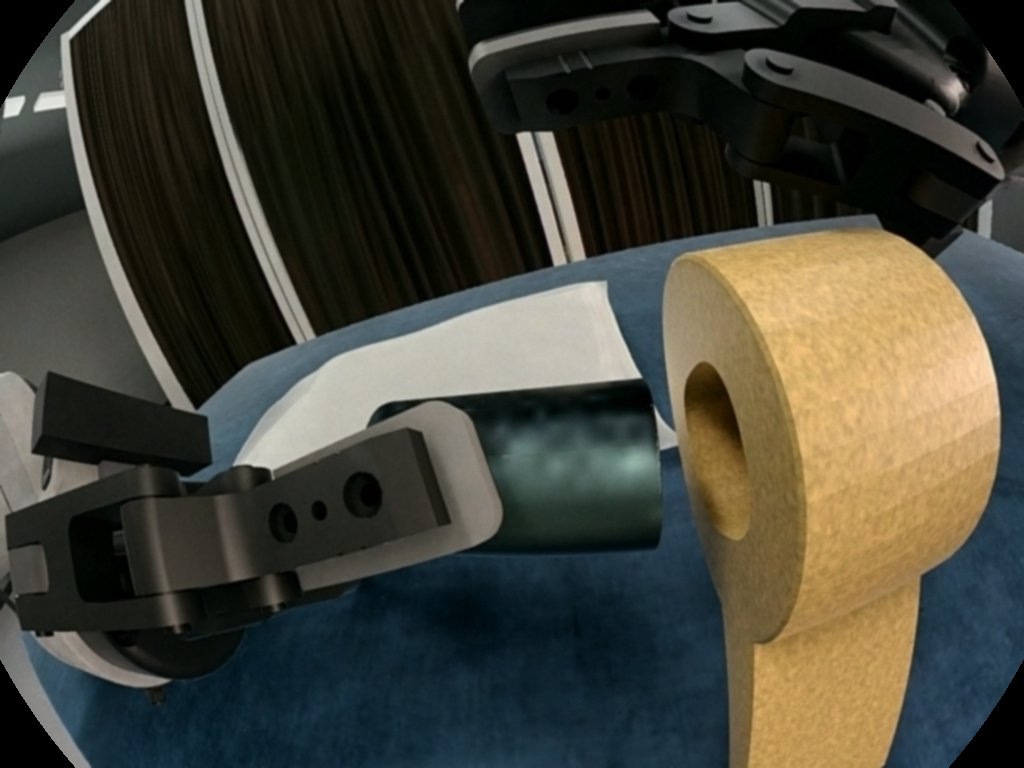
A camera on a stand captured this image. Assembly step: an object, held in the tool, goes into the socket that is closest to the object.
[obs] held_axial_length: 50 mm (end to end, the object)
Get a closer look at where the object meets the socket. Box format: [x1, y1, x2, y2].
[430, 200, 880, 650]
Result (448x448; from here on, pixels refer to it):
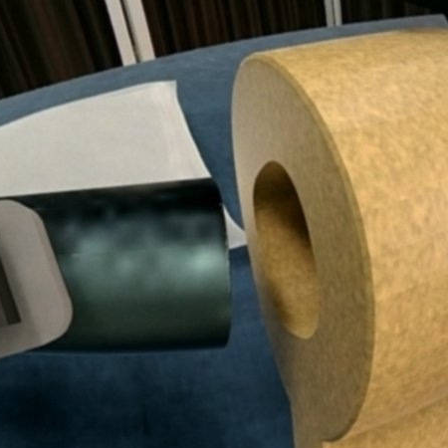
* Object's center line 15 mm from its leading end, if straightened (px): [139, 278]
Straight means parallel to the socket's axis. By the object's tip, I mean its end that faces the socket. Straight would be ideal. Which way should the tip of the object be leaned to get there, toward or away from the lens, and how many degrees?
Toward the lens, 2°
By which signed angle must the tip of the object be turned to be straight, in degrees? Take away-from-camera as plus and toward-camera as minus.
-2°
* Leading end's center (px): [215, 263]
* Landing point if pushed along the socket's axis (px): [280, 248]
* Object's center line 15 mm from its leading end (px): [138, 269]
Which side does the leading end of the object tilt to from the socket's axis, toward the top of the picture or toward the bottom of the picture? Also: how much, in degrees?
7° down
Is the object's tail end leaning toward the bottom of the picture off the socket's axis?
No
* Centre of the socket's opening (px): [280, 251]
